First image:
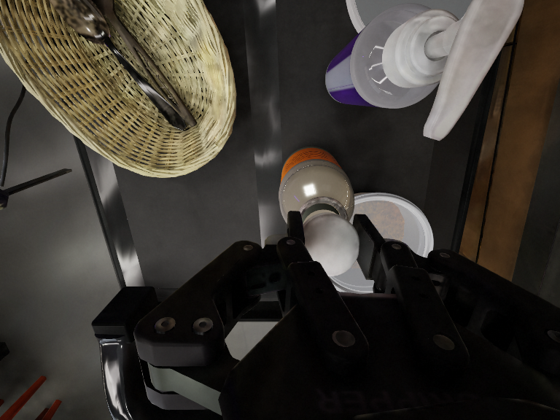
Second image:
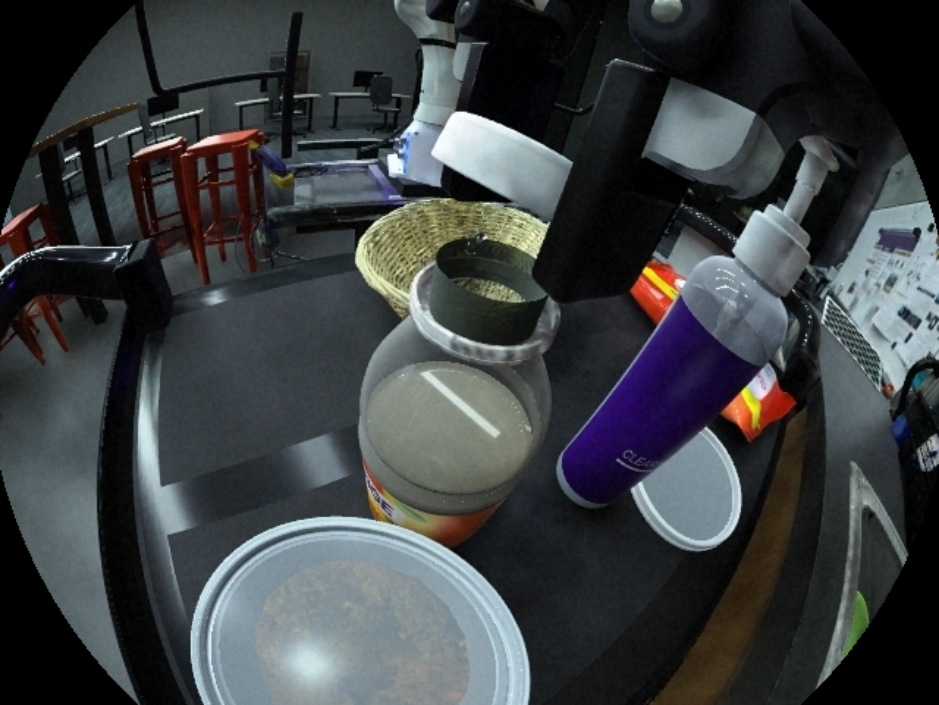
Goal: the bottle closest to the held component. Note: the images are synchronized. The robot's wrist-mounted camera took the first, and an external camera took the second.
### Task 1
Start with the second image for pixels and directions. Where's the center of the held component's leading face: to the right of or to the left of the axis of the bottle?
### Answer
left
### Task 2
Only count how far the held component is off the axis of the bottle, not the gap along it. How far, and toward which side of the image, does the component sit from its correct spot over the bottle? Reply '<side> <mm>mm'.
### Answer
left 1mm
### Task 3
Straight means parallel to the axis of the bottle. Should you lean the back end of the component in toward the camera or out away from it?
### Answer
toward
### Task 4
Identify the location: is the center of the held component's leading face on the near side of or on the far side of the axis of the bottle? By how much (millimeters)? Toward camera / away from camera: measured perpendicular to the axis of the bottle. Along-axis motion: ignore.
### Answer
0 mm
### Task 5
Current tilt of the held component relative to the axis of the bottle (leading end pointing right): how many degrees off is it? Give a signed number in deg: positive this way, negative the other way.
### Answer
-12
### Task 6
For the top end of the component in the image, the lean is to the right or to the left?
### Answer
right
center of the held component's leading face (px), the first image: (326, 242)
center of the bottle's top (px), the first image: (322, 224)
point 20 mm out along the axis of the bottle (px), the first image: (326, 237)
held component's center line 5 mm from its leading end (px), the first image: (327, 244)
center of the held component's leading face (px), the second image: (516, 193)
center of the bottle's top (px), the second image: (490, 294)
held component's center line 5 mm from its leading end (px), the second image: (528, 170)
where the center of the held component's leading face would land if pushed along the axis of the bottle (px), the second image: (486, 294)
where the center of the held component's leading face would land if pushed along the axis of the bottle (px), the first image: (322, 225)
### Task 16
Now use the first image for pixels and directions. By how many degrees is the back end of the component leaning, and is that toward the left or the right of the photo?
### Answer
5°, toward the right.
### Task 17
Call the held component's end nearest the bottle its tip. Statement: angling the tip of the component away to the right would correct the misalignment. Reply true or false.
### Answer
true
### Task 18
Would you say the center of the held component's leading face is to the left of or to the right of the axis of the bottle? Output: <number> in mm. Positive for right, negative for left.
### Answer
0
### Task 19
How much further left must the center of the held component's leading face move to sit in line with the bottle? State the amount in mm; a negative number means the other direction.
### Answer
0
